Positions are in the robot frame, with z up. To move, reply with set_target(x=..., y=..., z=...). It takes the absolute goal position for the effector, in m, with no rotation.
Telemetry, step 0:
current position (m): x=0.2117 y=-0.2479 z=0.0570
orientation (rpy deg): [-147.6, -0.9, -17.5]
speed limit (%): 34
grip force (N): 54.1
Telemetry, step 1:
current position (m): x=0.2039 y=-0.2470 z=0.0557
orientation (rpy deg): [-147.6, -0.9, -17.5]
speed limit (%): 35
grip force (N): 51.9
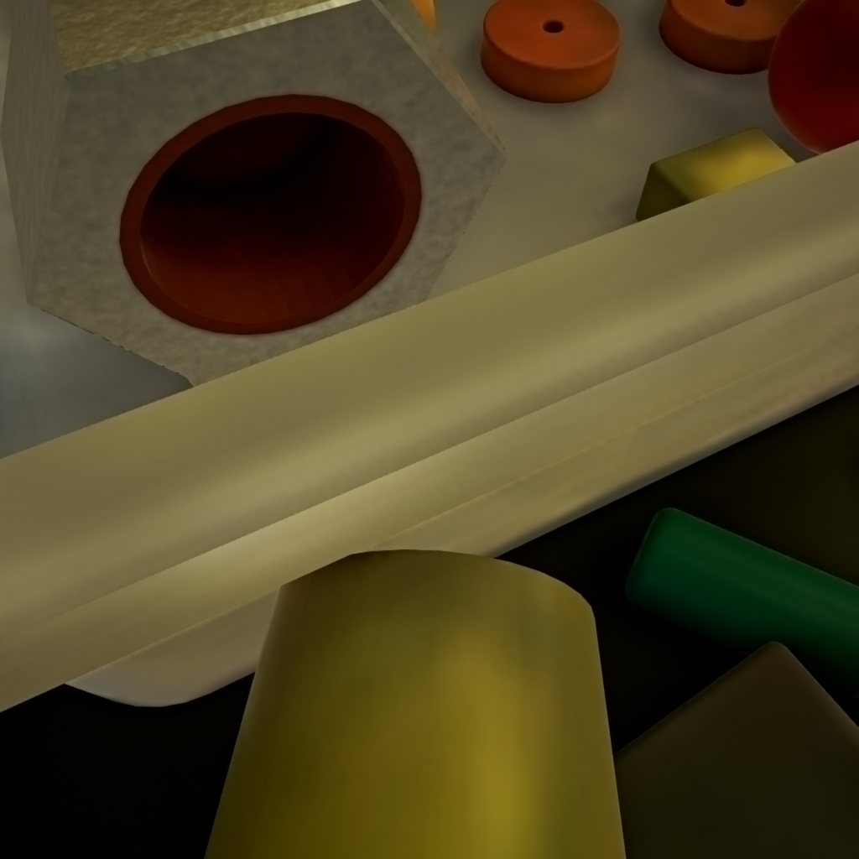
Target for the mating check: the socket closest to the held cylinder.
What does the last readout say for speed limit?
35%
